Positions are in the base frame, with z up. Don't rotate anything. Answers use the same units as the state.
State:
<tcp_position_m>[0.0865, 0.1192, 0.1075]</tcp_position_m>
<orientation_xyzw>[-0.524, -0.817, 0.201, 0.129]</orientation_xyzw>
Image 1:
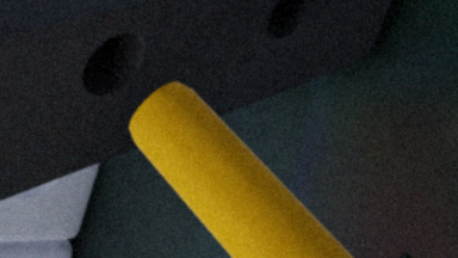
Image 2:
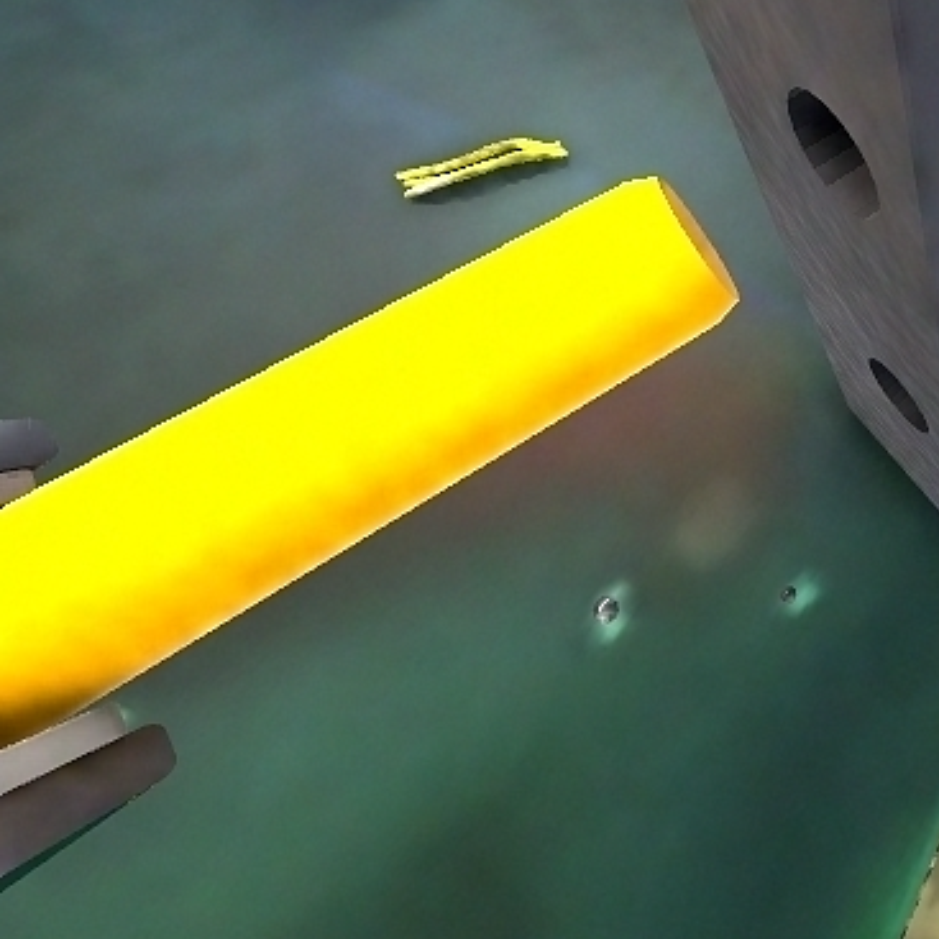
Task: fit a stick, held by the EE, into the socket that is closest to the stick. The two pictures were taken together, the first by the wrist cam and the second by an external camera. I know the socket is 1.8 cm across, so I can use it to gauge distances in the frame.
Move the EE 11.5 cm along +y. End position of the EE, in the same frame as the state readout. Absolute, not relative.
[0.0865, 0.2342, 0.1075]
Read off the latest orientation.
[-0.524, -0.817, 0.201, 0.129]
